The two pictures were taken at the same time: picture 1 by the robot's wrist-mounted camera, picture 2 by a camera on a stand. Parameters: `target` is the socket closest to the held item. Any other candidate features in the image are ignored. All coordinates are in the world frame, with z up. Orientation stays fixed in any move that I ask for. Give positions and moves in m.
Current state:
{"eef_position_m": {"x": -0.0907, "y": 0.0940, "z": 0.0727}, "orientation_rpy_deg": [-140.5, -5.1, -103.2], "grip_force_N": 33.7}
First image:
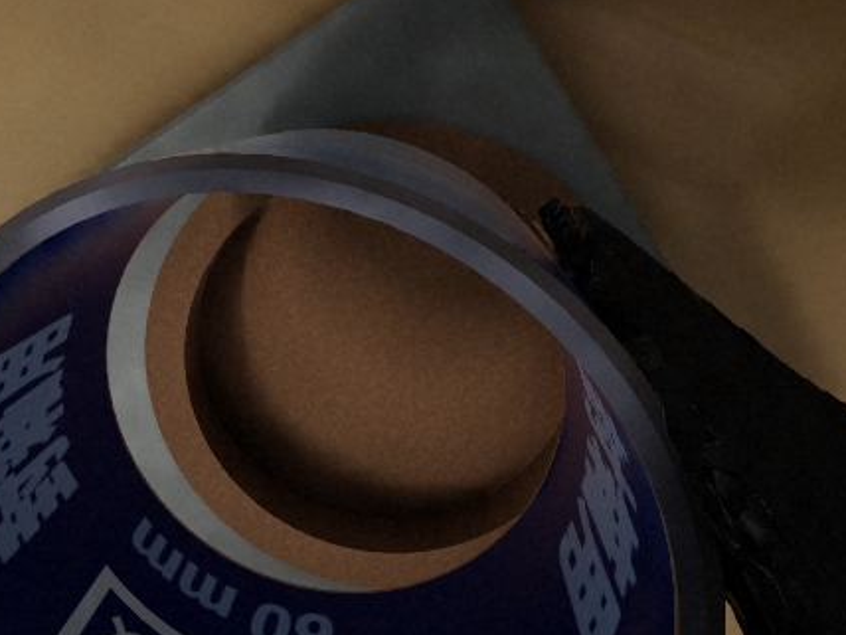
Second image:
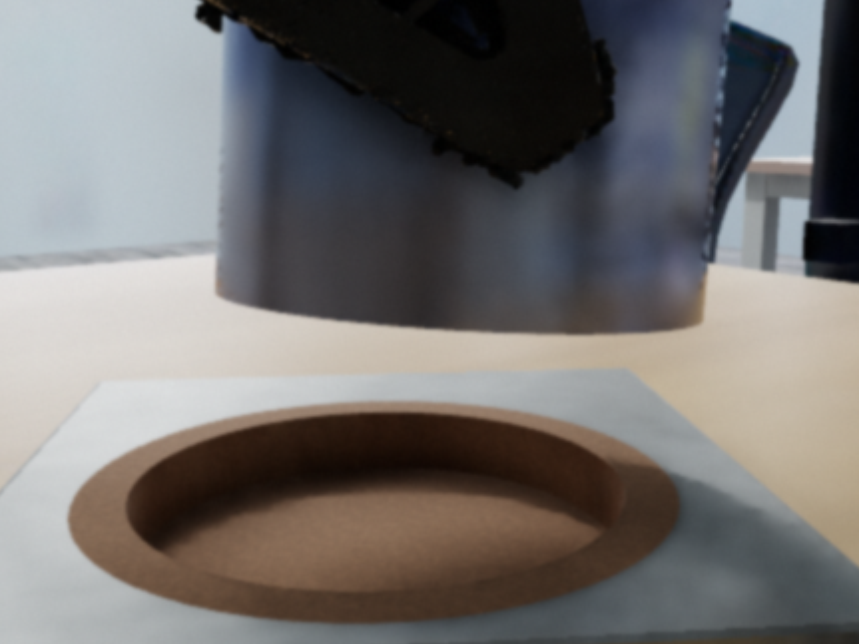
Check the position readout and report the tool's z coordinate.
0.0727 m
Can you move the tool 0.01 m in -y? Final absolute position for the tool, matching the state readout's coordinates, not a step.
{"x": -0.0907, "y": 0.0840, "z": 0.0727}
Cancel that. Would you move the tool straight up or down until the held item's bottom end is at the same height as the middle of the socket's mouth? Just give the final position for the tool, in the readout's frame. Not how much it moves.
{"x": -0.0907, "y": 0.0940, "z": 0.0417}
